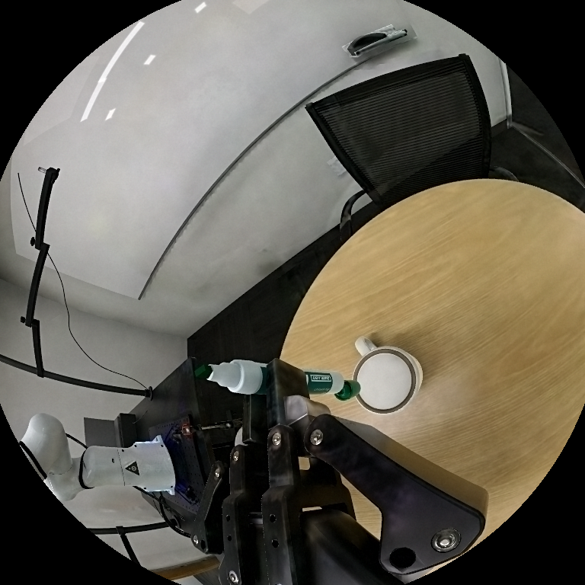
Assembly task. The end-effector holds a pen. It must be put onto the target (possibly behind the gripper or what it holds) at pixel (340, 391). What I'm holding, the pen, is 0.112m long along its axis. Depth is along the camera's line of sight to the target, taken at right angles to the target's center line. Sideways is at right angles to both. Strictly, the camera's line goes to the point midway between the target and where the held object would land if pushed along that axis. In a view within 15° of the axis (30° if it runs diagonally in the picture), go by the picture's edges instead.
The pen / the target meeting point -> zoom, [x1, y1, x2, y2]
[280, 330, 380, 430]
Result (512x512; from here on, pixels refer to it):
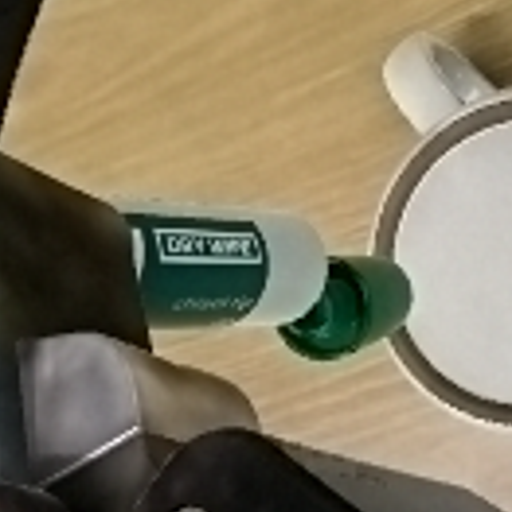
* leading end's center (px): x=276, y=267
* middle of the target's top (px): x=307, y=311
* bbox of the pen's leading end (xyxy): [226, 209, 329, 324]
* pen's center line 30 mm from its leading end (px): x=163, y=265
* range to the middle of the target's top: 18.9 cm
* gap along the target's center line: 13.9 mm
